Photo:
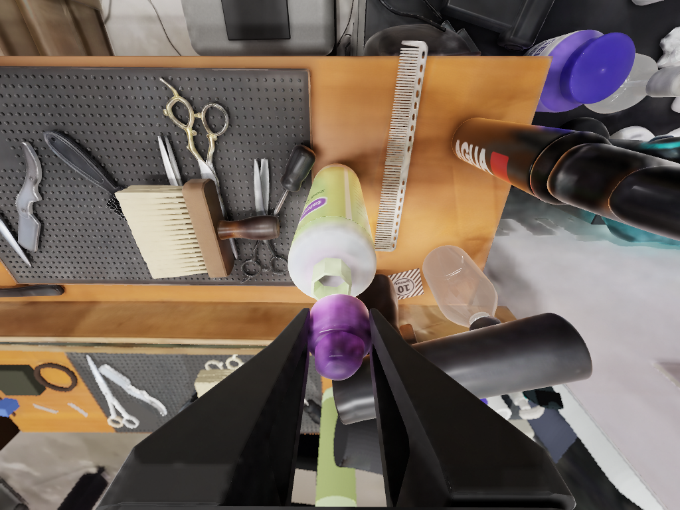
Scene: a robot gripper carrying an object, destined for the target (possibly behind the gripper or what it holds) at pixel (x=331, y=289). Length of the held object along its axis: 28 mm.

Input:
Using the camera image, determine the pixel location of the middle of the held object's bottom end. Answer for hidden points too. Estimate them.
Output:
[339, 314]
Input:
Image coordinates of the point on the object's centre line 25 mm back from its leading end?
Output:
[339, 362]
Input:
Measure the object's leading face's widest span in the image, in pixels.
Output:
59 px
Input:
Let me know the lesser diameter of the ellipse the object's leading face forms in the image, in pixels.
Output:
42 px
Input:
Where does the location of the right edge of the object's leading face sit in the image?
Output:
[368, 315]
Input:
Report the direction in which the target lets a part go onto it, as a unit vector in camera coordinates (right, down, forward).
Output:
[0.00, -0.50, 0.86]
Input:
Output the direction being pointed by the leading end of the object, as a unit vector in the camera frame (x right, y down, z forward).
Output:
[-0.01, -0.55, 0.83]
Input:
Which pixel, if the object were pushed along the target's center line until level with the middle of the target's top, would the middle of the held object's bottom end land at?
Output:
[339, 292]
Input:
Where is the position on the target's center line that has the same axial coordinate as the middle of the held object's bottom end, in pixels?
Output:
[329, 312]
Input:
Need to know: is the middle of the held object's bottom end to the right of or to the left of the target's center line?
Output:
Right
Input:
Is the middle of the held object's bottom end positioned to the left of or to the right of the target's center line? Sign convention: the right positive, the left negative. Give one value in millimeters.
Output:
+4.5
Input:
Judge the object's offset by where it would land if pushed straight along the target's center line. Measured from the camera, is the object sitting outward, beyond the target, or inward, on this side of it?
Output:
Outward
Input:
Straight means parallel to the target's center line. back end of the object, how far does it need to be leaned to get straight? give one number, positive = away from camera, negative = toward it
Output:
-3°
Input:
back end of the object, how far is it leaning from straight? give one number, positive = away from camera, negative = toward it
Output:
+3°
